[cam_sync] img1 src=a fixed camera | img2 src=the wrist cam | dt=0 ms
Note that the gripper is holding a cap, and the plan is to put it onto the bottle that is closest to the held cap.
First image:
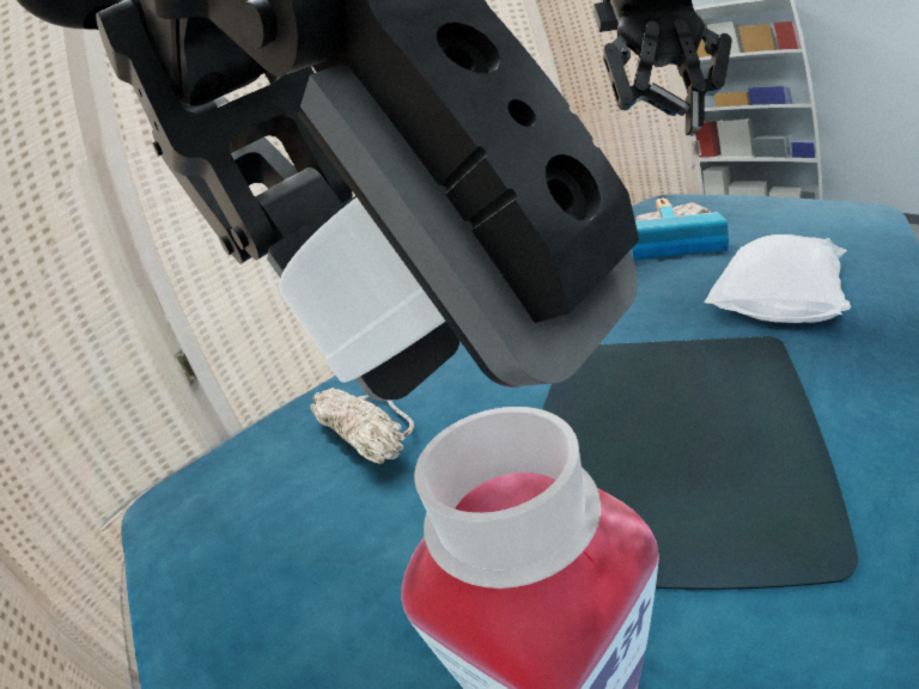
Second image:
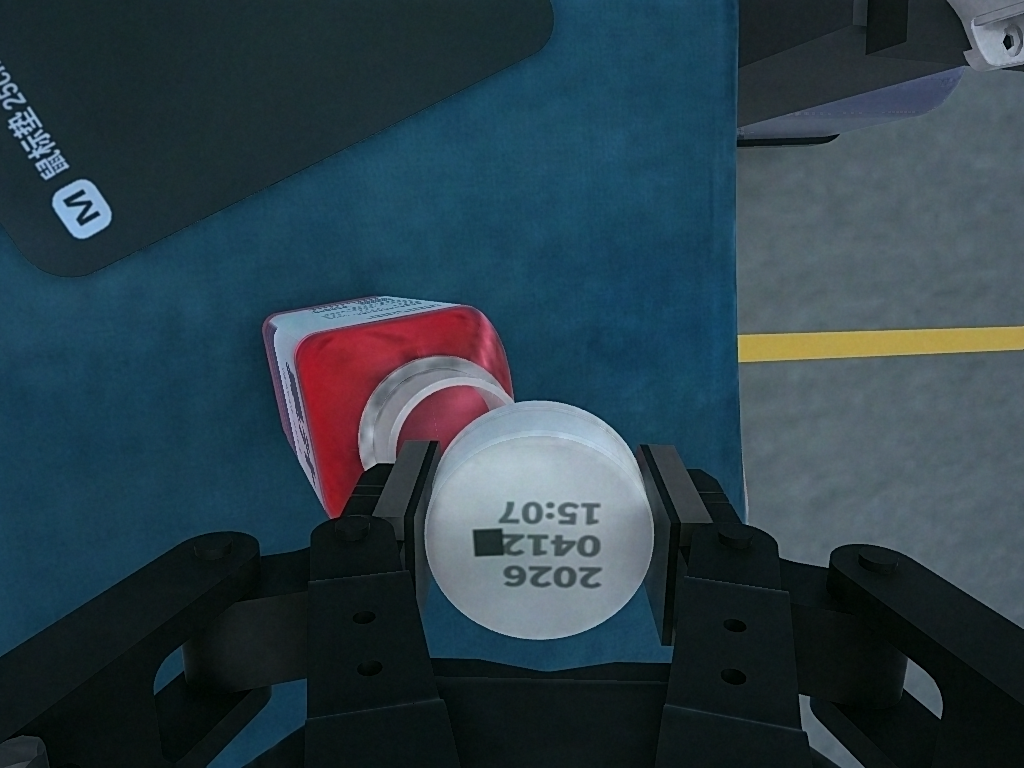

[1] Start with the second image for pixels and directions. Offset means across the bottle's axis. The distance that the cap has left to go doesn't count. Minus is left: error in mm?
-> 4.2 mm
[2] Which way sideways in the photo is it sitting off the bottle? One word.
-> right
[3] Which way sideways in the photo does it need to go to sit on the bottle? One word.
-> left
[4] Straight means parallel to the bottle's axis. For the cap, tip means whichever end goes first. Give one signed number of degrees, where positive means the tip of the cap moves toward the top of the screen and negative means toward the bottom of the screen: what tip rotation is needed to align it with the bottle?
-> -9
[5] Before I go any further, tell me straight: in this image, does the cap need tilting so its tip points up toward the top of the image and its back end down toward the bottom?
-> No
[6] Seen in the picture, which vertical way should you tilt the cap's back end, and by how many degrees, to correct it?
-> Up, 9°
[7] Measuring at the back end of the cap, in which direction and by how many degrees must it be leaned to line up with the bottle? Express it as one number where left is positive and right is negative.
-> -22°
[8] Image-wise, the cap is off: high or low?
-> Low
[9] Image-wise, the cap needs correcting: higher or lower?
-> Higher
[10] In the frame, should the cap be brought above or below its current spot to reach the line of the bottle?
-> Above
